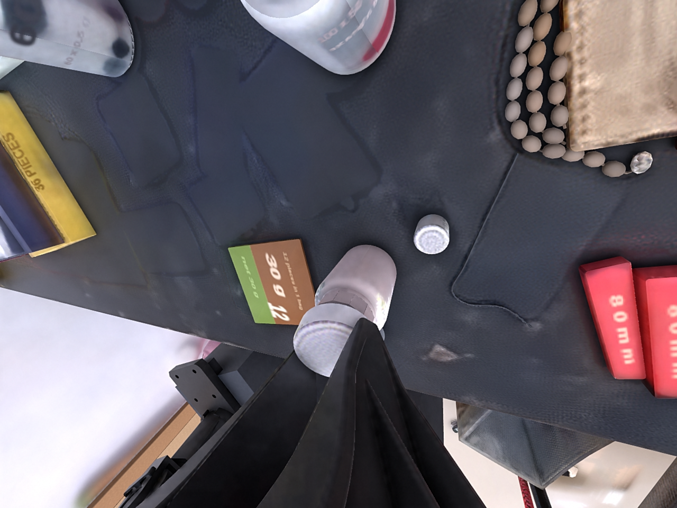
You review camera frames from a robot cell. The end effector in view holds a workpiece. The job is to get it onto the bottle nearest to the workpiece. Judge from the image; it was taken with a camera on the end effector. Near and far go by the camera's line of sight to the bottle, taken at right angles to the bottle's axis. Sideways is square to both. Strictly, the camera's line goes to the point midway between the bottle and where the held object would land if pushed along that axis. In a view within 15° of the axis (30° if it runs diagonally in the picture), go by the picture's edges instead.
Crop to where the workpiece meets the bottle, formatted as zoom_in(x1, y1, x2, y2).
zoom_in(290, 250, 420, 380)
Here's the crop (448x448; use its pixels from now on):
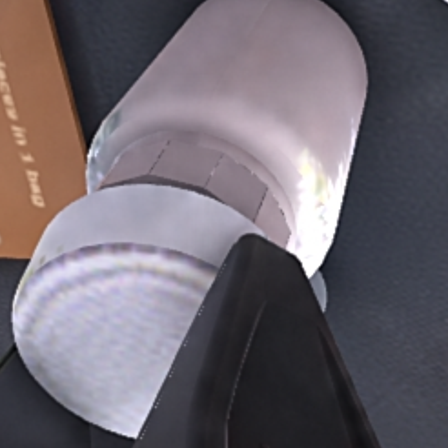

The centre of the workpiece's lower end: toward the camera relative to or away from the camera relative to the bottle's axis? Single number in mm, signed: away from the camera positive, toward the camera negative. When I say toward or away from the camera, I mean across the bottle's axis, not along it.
0

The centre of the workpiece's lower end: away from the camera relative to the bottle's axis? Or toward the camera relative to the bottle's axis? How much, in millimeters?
0 mm

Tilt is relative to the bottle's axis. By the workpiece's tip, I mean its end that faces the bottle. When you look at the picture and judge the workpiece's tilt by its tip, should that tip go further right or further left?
The tip should go further right.

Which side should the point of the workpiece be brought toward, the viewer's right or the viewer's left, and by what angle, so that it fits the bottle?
The viewer's right, 9.3°
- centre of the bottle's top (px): [170, 268]
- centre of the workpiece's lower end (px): [164, 280]
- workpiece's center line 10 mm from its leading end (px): [151, 334]
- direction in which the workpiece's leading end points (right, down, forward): [0.18, -0.46, 0.87]
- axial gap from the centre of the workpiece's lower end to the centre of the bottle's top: 3 mm
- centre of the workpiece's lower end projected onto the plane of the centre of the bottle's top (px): [171, 267]
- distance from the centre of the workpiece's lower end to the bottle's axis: 0 mm
